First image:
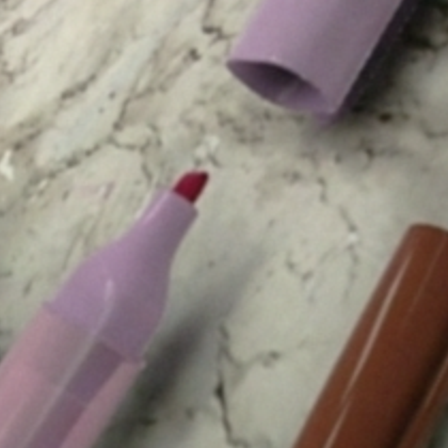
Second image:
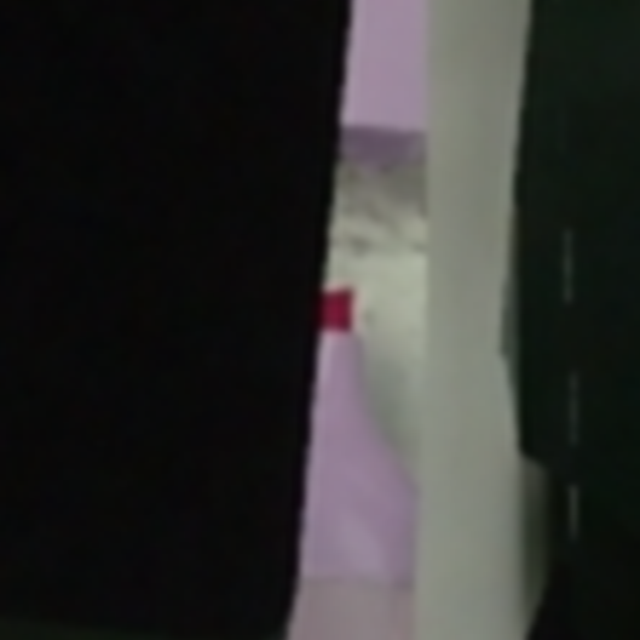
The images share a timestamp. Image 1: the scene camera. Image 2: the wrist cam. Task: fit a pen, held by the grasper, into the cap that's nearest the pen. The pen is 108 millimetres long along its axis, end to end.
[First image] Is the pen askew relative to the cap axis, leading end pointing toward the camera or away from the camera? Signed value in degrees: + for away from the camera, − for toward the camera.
+1.2
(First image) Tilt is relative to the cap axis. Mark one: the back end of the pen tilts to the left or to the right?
left
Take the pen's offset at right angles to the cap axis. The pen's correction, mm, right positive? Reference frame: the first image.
3.8 mm
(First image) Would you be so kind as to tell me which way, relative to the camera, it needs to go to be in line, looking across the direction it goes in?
Toward the camera
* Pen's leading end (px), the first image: (201, 170)
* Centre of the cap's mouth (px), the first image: (279, 86)
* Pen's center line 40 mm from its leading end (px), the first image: (59, 383)
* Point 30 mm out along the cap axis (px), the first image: (183, 249)
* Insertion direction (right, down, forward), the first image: [0.49, -0.87, 0.11]
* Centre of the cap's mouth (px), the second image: (382, 145)
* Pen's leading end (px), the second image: (336, 285)
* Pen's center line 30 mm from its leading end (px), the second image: (316, 567)
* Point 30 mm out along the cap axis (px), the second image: (366, 403)
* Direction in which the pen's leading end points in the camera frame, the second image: [0.07, -0.91, 0.40]
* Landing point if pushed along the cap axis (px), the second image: (347, 137)
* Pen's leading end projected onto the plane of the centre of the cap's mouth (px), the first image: (256, 78)
